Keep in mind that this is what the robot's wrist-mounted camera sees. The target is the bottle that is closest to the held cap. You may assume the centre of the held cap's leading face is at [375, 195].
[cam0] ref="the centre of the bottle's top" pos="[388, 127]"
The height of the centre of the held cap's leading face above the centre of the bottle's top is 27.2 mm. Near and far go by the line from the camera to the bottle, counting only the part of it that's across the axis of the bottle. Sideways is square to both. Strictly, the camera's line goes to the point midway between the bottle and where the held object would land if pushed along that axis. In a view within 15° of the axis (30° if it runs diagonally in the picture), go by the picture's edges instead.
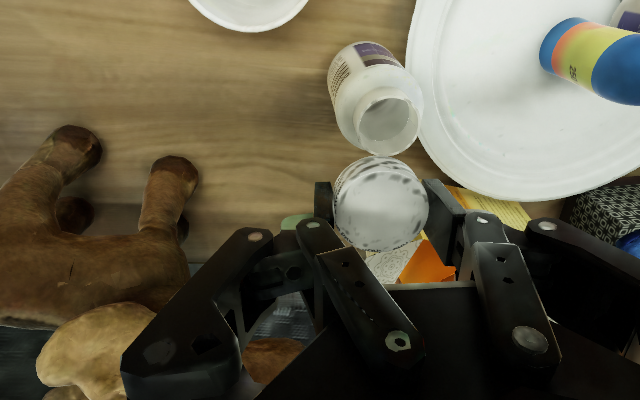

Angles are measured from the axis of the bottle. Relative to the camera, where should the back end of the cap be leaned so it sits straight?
Away from the camera
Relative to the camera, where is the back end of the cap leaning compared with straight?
Toward the camera
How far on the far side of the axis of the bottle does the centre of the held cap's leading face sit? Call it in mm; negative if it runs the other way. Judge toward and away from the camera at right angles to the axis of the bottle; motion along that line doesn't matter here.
14.4
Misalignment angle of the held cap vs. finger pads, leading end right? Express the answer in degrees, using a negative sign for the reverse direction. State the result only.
1
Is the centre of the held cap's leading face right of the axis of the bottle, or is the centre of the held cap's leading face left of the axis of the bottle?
Left
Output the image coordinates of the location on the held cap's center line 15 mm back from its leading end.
[380, 210]
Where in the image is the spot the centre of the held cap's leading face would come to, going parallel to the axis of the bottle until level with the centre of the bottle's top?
[365, 166]
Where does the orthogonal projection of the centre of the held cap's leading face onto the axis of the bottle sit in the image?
[402, 153]
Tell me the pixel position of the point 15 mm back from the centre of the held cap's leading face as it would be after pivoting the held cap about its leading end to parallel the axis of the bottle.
[382, 215]
